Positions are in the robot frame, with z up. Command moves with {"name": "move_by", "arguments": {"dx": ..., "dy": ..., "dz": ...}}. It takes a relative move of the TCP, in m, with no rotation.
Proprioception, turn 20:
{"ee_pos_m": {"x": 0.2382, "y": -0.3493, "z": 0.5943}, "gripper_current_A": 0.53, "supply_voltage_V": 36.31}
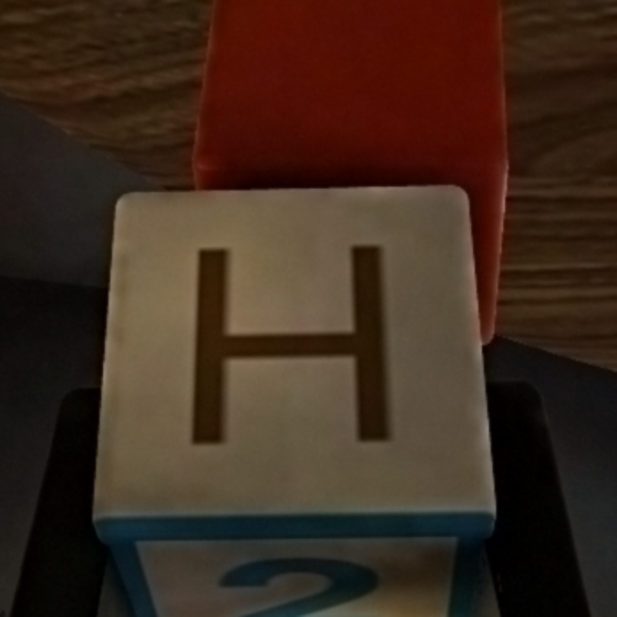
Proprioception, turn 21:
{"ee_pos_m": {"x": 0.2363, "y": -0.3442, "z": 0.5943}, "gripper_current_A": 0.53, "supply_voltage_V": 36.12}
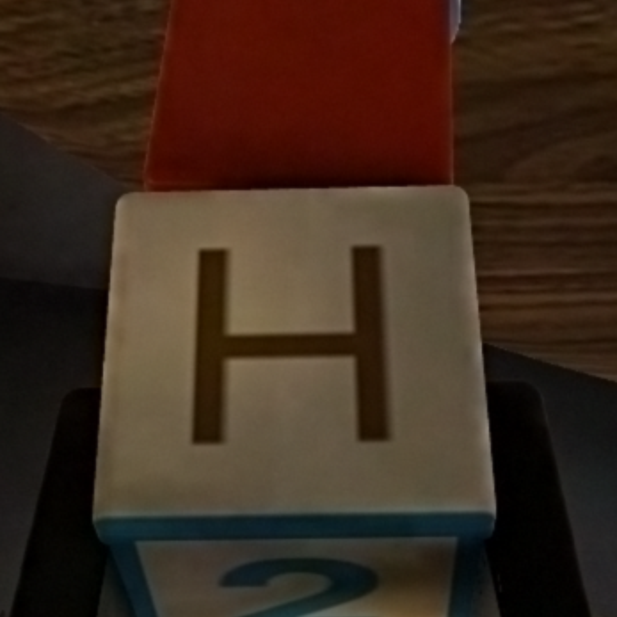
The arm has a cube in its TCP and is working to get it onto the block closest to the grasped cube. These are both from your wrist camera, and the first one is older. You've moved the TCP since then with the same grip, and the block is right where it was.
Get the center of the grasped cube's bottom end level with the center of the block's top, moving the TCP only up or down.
{"name": "move_by", "arguments": {"dx": 0.0000, "dy": 0.0000, "dz": -0.0062}}
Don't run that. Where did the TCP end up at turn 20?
{"x": 0.2382, "y": -0.3493, "z": 0.5943}
